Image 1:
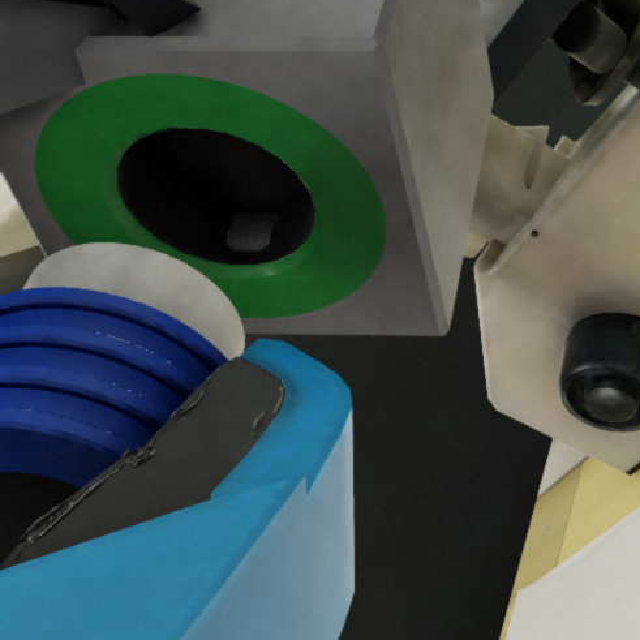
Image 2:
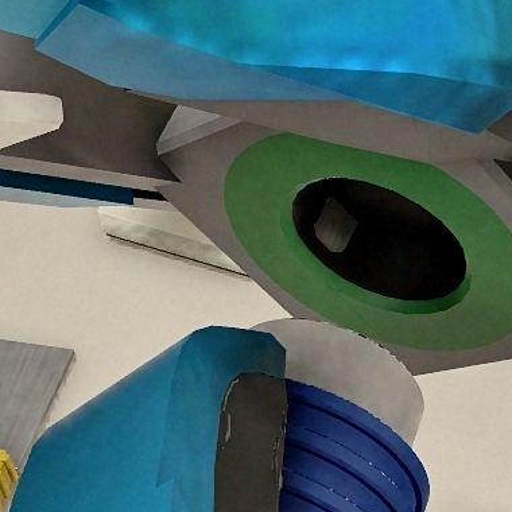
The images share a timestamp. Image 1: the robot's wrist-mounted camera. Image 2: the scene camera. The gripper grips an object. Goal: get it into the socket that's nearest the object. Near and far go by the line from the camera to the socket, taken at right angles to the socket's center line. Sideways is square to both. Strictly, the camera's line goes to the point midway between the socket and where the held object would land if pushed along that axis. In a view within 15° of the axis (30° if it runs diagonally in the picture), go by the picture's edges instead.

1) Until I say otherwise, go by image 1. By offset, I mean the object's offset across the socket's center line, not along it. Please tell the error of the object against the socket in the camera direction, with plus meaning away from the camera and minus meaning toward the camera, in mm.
-5.5 mm
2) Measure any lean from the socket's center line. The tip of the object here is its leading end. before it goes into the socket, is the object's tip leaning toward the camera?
no
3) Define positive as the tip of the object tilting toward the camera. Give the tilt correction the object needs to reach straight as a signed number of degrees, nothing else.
4.7
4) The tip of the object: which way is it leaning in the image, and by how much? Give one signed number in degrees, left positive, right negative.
-2.5°
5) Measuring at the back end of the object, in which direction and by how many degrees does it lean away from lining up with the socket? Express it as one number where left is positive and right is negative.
+2.5°
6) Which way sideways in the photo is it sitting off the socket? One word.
left
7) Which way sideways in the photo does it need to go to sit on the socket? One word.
right
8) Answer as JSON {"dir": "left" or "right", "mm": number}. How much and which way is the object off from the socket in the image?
{"dir": "left", "mm": 4.7}
